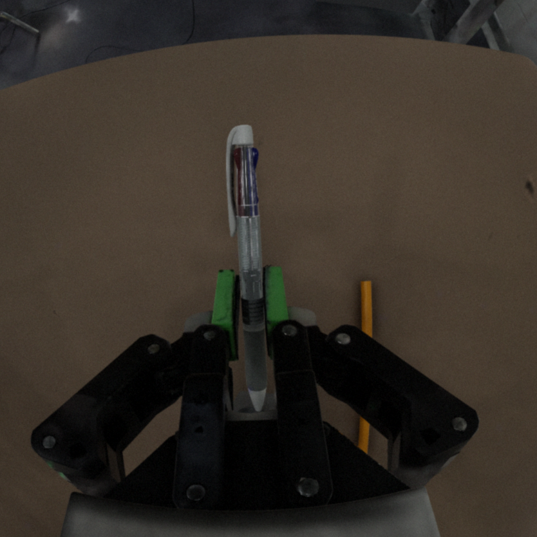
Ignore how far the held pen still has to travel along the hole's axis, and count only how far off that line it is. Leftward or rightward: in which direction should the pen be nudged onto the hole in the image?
Leftward

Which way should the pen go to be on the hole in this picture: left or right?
left

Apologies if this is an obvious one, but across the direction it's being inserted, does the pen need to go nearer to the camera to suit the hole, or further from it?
nearer

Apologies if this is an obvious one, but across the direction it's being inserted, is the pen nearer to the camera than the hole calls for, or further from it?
further
